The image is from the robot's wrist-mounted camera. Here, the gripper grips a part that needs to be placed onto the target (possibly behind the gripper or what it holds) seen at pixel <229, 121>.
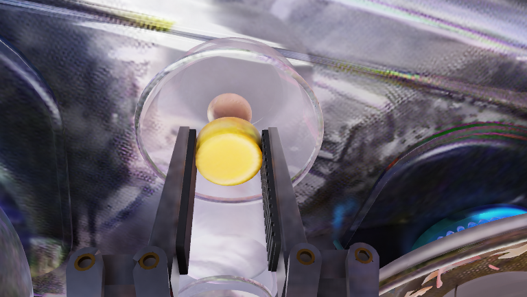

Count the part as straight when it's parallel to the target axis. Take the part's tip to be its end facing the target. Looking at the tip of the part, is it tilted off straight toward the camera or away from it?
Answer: Away

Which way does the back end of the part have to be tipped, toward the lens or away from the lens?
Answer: Away from the lens

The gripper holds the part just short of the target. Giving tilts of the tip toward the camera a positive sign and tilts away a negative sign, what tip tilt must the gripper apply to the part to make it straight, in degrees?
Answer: +3°
